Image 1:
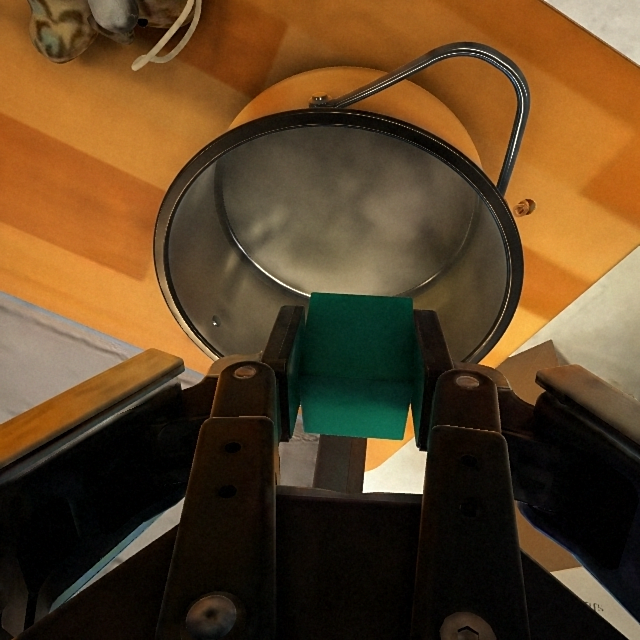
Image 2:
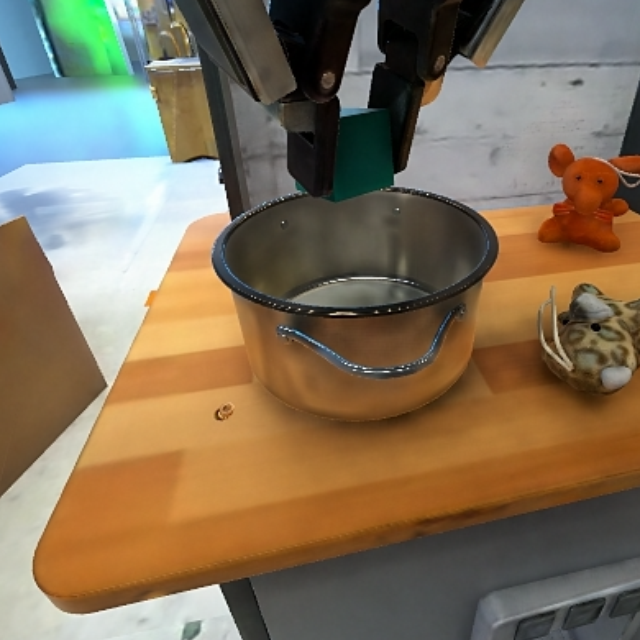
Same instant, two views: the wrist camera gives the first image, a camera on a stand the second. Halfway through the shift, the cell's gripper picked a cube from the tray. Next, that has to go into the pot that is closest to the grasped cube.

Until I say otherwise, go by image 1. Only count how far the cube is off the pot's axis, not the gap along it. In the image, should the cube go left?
Yes

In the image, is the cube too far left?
No

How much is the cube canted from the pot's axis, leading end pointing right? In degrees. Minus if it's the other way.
-1

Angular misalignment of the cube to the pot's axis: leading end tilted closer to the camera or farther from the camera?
Closer

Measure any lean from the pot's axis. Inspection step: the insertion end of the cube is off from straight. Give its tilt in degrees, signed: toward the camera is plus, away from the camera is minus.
6°

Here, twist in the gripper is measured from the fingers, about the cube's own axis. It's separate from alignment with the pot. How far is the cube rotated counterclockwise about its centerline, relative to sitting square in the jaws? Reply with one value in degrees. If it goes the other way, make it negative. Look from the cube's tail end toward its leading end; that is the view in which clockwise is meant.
0

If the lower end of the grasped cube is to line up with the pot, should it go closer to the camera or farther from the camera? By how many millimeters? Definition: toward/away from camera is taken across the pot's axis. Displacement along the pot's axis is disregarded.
9.8 mm farther

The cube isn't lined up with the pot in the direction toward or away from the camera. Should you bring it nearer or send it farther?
Farther
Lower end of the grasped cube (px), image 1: [359, 328]
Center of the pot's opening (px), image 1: [331, 294]
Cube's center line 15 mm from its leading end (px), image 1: [357, 367]
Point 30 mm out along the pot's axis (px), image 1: [322, 354]
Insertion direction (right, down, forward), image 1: [0.12, -0.67, 0.73]
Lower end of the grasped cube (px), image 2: [344, 187]
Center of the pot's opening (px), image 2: [356, 230]
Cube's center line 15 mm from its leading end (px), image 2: [340, 150]
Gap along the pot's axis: 26.2 mm
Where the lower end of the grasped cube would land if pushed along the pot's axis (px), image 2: [347, 244]
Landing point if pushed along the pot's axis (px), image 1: [364, 276]

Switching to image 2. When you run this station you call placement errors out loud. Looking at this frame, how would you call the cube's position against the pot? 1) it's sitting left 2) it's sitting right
1

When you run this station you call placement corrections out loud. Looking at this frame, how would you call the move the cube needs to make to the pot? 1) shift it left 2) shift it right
2
